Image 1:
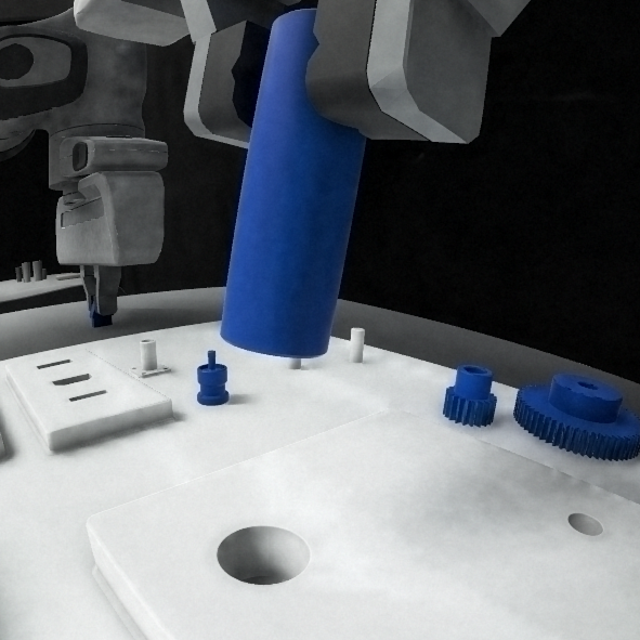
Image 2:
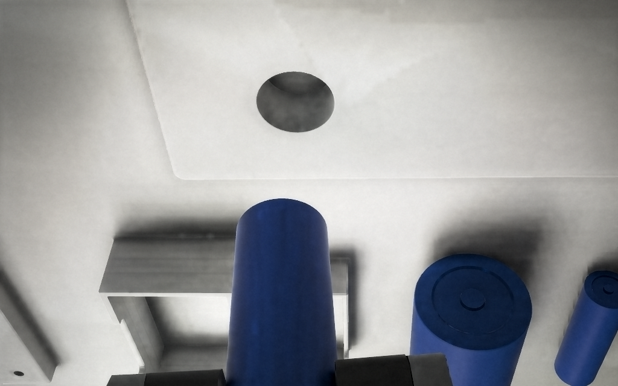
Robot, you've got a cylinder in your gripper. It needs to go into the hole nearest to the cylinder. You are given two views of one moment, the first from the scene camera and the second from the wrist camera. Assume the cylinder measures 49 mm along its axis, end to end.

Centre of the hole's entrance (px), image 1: (263, 552)
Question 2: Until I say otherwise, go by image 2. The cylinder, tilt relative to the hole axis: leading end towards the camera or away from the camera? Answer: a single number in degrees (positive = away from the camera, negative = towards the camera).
+8
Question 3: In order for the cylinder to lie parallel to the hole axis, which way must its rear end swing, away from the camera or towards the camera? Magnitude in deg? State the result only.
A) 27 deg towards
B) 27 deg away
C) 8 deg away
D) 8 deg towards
C
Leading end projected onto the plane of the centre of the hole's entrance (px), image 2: (293, 96)
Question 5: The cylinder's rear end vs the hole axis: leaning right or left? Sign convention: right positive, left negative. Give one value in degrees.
+3
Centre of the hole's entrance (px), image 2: (295, 103)
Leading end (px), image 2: (282, 231)
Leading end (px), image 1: (273, 344)
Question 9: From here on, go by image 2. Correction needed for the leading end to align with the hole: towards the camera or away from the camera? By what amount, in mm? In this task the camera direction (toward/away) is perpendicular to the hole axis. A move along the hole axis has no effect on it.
2.0 mm away
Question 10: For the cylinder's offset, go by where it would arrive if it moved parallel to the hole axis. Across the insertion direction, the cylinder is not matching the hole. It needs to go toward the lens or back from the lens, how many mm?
Back from the lens, 2.0 mm.
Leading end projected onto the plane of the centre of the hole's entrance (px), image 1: (271, 547)
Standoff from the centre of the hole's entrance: 37.7 mm
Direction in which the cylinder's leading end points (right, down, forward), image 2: [-0.03, -0.64, 0.77]
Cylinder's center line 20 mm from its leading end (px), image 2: (282, 319)
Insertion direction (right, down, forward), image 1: [-0.02, 0.92, 0.40]
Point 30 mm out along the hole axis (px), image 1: (263, 396)
